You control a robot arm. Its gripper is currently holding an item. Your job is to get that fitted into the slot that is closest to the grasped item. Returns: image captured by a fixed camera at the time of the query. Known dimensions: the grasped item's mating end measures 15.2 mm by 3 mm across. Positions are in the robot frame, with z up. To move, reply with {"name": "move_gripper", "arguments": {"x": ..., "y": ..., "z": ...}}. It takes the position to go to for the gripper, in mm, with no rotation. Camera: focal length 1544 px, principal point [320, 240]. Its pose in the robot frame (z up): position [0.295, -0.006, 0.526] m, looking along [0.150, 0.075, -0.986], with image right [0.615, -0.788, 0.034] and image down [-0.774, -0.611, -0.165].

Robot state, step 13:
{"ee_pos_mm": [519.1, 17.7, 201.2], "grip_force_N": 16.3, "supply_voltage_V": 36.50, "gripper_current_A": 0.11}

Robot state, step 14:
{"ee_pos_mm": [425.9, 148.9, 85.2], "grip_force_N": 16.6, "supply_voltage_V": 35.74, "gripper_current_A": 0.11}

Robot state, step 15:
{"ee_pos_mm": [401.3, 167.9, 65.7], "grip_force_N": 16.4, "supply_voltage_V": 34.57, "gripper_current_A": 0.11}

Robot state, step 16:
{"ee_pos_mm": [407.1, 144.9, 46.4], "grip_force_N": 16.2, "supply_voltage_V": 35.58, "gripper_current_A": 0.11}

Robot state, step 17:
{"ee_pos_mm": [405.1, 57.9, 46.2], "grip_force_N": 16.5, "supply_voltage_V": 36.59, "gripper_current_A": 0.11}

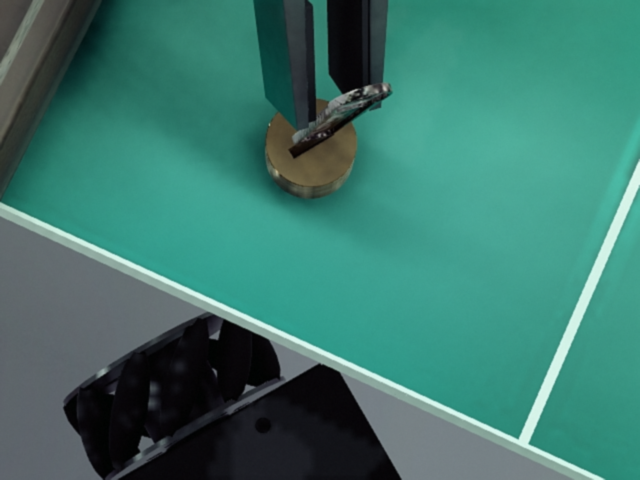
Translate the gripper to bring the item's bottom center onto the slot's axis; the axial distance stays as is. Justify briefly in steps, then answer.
Now at [405.1, 57.9, 46.2]
Move by [-0.5, 0.0, 0.0]
x: 405.1 - 0.5 = 404.6
y: 57.9 + 0.0 = 57.9
z: 46.2 + 0.0 = 46.2
So: {"name": "move_gripper", "arguments": {"x": 404.6, "y": 57.9, "z": 46.2}}
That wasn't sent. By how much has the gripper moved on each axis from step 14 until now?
[-20.8, -91.0, -39.0]
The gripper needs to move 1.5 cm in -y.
{"name": "move_gripper", "arguments": {"x": 405.1, "y": 42.9, "z": 46.2}}
